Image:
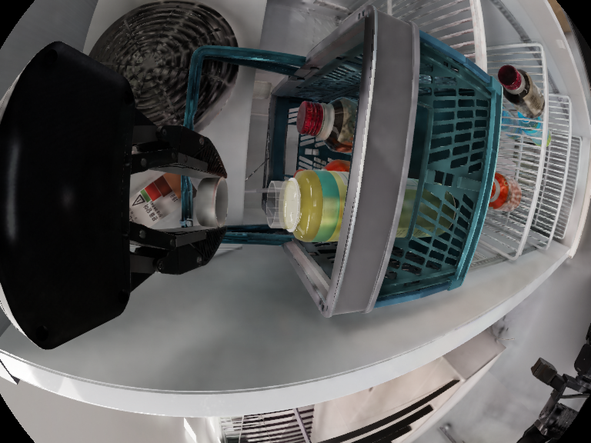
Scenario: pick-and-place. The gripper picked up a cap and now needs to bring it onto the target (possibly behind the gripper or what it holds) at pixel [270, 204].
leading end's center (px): (222, 202)
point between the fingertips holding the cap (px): (213, 202)
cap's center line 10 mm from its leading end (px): (210, 202)
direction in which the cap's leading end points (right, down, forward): [1.00, 0.04, 0.04]
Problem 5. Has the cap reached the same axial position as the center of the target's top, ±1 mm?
no
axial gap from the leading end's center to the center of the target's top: 34.4 mm
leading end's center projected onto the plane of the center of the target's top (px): (265, 203)
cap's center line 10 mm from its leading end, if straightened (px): (209, 202)
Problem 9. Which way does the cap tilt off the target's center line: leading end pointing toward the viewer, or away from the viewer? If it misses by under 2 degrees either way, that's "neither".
toward
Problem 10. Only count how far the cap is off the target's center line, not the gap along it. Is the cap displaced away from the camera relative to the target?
Yes
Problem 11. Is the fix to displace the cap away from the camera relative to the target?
No
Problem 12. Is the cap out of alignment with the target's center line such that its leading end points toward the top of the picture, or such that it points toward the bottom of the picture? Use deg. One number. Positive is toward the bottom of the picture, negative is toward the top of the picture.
0
